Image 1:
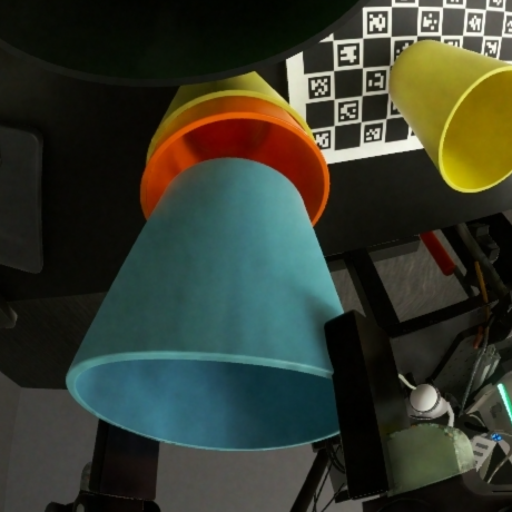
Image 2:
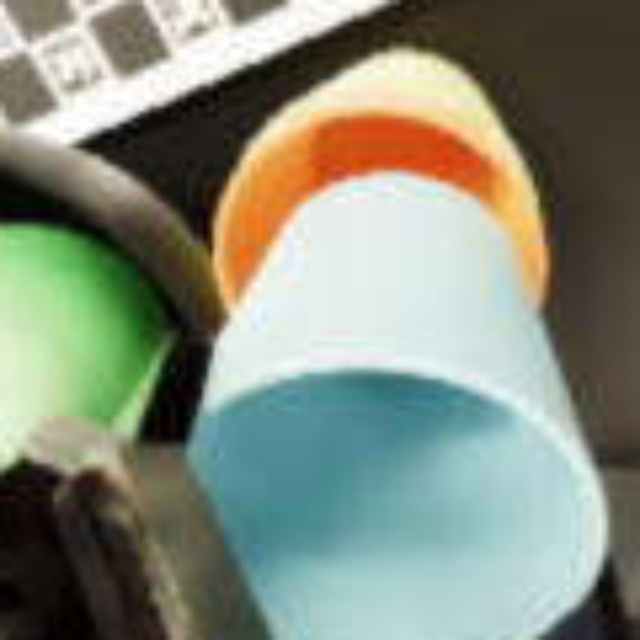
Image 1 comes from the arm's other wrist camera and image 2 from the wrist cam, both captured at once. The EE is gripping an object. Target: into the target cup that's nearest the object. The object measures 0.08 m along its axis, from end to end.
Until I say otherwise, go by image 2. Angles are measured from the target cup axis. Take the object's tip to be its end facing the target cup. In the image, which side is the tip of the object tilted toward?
Left
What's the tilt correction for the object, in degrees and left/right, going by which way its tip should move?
3° right
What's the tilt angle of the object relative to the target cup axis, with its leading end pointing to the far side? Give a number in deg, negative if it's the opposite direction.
-7
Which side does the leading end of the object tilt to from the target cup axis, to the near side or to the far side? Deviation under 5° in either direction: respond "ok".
near side
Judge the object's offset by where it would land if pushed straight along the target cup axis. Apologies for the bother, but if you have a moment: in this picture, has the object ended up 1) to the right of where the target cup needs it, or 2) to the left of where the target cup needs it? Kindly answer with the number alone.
1
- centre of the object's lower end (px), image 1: (232, 217)
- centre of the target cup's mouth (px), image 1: (236, 200)
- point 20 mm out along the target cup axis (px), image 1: (242, 235)
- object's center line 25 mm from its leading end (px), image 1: (228, 264)
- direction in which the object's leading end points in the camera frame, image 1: [0.02, -0.60, 0.80]
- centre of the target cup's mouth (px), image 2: (380, 269)
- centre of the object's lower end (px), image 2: (397, 284)
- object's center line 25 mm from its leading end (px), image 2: (391, 348)
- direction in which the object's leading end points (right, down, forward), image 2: [-0.02, -0.61, 0.79]
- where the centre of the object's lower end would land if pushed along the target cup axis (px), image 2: (399, 274)
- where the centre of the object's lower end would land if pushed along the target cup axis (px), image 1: (231, 208)
